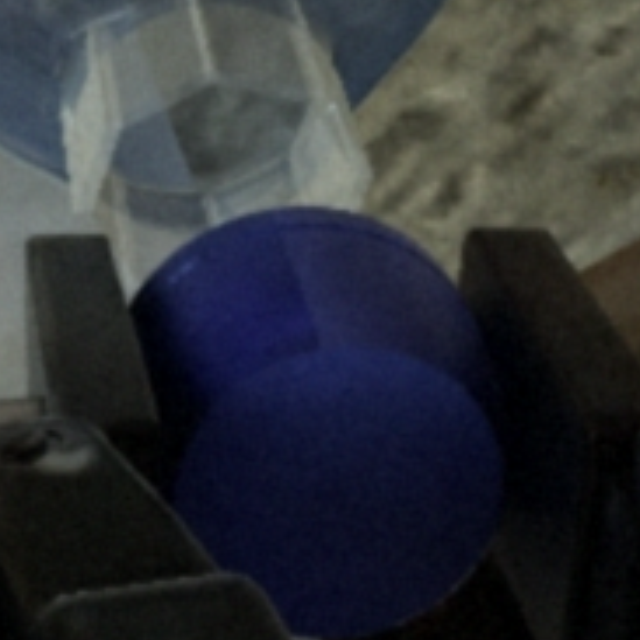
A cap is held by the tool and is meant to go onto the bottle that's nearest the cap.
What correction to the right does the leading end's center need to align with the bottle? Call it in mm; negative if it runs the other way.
-1.8
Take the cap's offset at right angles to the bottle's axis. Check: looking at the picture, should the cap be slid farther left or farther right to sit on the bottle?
Farther left
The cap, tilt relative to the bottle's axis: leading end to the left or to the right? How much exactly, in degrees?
Left, 3 degrees
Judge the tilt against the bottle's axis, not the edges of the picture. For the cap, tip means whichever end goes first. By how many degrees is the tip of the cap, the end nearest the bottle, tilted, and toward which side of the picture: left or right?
3° to the left
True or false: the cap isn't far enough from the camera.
False
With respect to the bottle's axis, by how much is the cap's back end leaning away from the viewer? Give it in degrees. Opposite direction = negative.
-14
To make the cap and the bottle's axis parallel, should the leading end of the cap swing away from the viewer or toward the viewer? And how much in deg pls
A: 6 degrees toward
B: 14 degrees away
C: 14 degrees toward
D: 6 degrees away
C
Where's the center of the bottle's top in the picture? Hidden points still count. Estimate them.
[224, 196]
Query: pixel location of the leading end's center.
[289, 375]
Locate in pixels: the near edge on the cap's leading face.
[246, 209]
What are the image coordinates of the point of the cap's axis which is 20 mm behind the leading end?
[334, 488]
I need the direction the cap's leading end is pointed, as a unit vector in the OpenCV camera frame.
[-0.03, -0.38, 0.92]
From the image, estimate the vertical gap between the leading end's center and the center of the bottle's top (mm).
12.7 mm
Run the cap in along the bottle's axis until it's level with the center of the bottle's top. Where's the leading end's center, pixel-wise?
[267, 284]
